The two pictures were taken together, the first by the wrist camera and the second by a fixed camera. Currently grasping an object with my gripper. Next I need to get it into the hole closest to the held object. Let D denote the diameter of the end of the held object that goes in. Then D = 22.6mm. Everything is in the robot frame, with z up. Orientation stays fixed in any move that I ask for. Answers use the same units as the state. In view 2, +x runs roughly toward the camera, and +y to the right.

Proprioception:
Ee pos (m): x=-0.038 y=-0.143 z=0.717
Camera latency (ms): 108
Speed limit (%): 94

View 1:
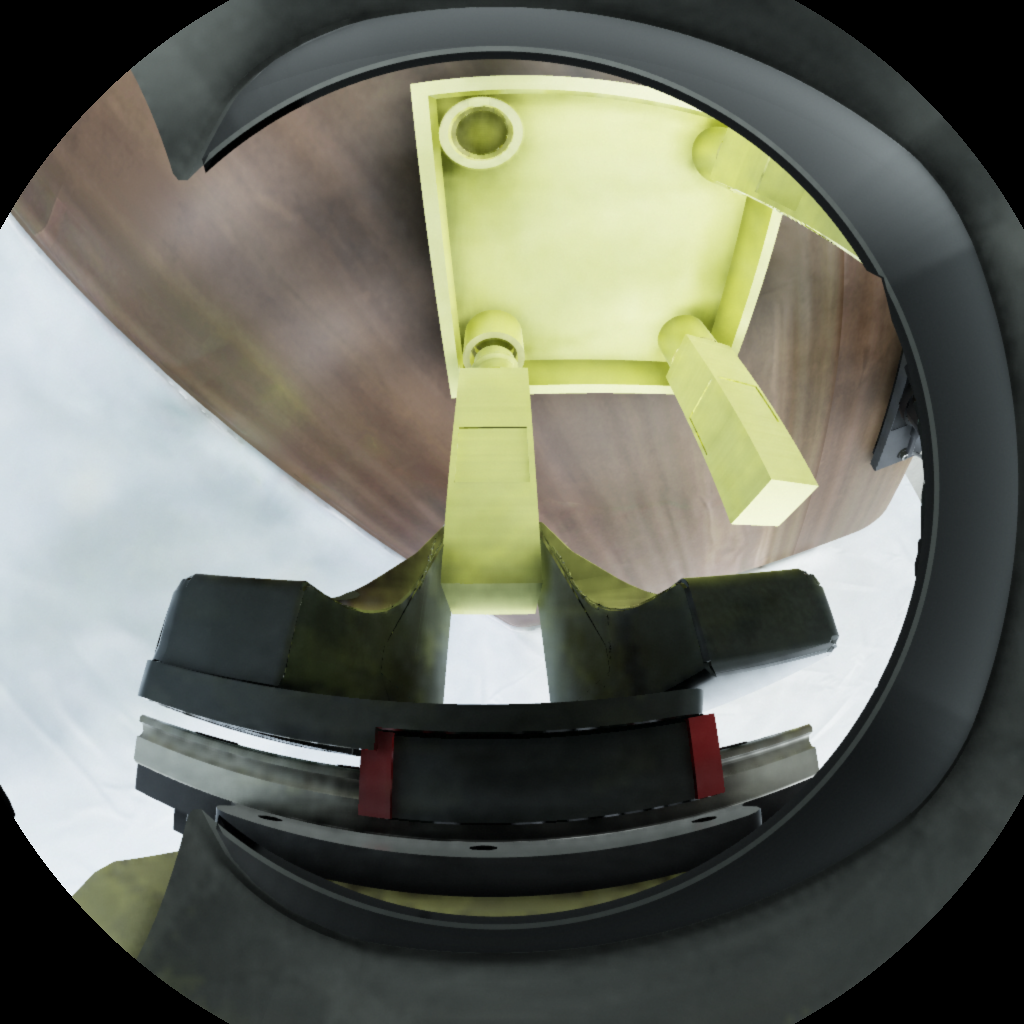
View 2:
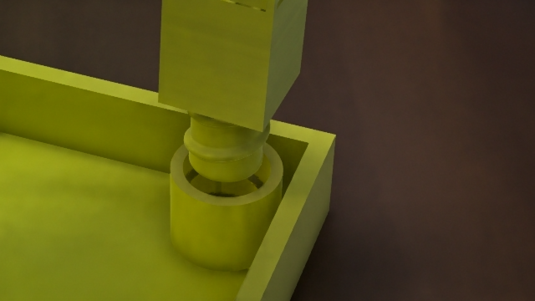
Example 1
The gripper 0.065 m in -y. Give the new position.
x=-0.038 y=-0.208 z=0.717
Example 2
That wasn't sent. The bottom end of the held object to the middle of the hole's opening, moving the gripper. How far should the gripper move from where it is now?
x=0.000 y=0.000 z=-0.003
